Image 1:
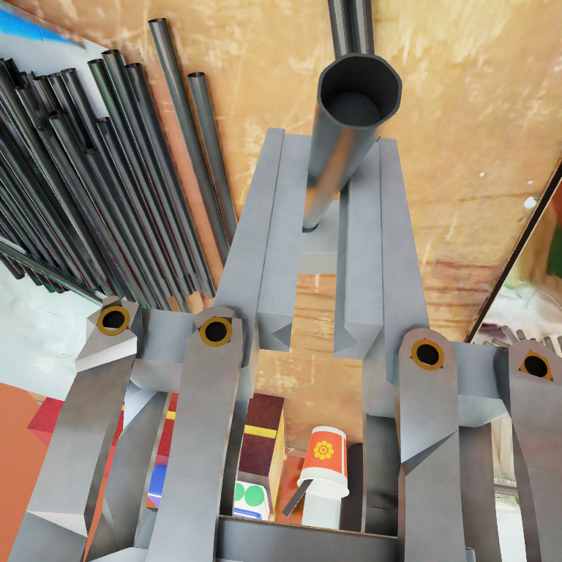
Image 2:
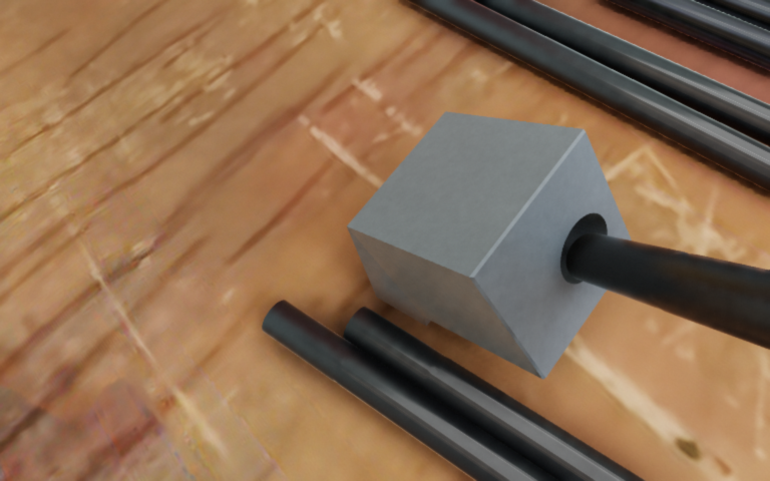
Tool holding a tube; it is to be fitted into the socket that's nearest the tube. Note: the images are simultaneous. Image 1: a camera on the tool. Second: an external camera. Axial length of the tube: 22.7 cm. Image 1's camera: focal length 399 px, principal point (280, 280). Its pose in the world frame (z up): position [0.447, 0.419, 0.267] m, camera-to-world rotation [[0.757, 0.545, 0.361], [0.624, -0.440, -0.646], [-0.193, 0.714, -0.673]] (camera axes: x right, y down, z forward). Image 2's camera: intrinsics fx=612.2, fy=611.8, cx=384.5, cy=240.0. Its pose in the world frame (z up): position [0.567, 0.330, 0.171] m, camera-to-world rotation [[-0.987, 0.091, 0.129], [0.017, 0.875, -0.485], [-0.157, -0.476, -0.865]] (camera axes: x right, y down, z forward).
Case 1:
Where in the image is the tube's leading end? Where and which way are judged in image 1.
(308, 221)

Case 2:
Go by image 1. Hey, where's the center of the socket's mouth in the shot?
(306, 222)

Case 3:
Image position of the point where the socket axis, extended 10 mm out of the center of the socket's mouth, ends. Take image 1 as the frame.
(304, 216)

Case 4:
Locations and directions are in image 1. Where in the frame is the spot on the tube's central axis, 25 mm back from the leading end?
(309, 218)

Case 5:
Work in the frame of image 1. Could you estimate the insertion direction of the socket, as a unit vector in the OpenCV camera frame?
[0.22, 0.31, 0.93]

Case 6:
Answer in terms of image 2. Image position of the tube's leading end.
(588, 256)

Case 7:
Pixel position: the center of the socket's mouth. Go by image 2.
(584, 248)

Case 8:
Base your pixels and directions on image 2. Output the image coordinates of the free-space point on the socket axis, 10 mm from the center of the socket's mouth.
(624, 260)

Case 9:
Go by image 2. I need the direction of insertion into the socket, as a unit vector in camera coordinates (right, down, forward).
[-0.60, -0.25, 0.76]

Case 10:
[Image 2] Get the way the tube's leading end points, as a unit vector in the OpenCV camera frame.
[-0.24, -0.14, 0.96]

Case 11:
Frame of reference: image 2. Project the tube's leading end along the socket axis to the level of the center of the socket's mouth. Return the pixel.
(580, 254)

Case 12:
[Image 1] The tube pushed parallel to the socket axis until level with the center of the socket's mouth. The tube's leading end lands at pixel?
(309, 222)

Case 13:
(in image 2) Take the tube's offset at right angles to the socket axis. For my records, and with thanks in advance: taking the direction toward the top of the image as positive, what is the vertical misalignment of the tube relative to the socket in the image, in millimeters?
-1 mm

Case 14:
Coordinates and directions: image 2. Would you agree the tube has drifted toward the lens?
Yes

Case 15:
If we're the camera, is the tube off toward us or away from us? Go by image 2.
toward us

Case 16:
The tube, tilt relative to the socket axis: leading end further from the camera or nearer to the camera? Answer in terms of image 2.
Further

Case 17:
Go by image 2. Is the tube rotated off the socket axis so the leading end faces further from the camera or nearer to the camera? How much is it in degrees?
24.6 deg further

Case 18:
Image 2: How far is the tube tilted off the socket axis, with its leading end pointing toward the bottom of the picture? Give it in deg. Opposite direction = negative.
1.0
